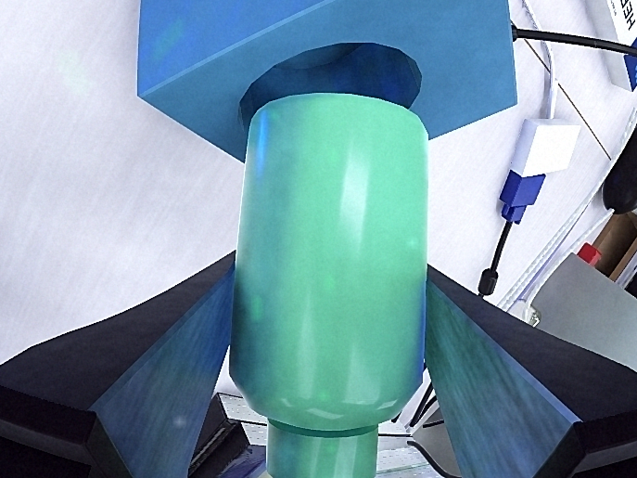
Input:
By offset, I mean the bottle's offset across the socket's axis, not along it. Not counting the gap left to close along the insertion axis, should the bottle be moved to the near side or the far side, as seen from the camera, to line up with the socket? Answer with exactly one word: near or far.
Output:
far
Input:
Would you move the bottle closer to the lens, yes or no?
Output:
No
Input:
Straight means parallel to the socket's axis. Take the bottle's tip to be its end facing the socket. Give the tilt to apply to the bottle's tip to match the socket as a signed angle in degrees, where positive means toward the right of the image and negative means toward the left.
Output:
-18°
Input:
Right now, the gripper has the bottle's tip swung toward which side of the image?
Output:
Right
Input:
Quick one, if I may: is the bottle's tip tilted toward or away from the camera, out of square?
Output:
Toward
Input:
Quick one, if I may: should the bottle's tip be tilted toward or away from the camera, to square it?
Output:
Away
